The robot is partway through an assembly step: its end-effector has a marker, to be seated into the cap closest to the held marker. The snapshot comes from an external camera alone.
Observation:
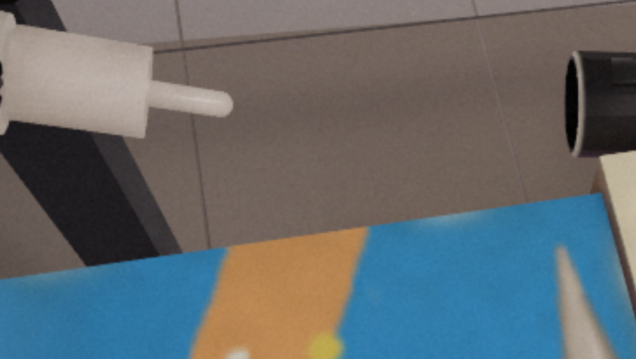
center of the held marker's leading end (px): (232, 106)
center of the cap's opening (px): (571, 104)
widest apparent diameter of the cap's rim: 91 px
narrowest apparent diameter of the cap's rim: 13 px
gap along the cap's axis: 0.0302 m
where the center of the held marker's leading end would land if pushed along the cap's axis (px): (585, 108)
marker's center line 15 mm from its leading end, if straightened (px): (40, 104)
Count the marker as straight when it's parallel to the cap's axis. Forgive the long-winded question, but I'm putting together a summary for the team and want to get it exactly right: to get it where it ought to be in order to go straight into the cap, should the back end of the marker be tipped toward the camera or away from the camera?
Away
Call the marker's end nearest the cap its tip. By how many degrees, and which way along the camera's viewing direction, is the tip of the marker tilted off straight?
12° away from the camera
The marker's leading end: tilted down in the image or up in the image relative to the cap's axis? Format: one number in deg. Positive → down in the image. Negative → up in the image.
9
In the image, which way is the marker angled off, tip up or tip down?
Tip down
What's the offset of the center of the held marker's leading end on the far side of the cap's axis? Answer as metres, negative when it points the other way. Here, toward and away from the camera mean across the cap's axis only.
-0.0085
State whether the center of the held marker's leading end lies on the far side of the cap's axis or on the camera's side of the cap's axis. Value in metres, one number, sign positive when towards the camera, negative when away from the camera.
0.0085
